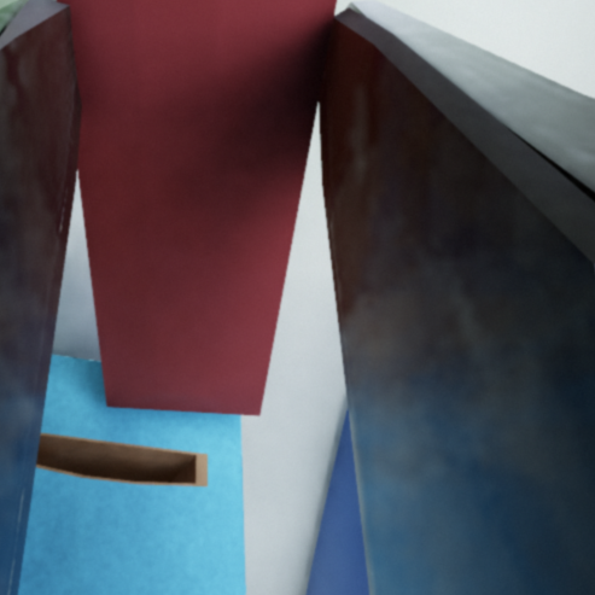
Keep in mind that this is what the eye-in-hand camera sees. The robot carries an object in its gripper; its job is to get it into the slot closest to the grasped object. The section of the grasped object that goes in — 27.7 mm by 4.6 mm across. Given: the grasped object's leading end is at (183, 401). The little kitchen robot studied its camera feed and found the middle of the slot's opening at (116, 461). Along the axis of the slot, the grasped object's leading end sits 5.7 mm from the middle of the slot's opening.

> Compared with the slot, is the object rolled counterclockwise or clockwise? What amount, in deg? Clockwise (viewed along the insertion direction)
Clockwise, 2 degrees

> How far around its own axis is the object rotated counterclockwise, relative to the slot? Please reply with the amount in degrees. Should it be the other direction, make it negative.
-2

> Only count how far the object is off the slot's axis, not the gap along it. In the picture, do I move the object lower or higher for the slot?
Move it lower in the picture.

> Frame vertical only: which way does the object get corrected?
Toward the bottom

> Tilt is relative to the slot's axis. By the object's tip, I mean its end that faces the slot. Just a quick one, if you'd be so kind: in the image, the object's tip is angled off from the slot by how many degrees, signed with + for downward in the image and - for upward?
+6°

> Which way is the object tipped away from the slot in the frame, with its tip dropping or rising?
dropping

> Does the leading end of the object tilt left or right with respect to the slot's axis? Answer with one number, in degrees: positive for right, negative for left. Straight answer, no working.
15

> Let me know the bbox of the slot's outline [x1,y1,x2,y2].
[33, 435, 196, 483]

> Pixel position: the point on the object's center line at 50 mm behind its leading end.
(185, 226)

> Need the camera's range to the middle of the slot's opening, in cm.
15.1 cm

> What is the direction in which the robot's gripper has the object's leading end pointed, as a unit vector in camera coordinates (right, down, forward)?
[0.02, 0.70, 0.72]

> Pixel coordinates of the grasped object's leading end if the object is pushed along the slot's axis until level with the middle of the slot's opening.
(174, 413)
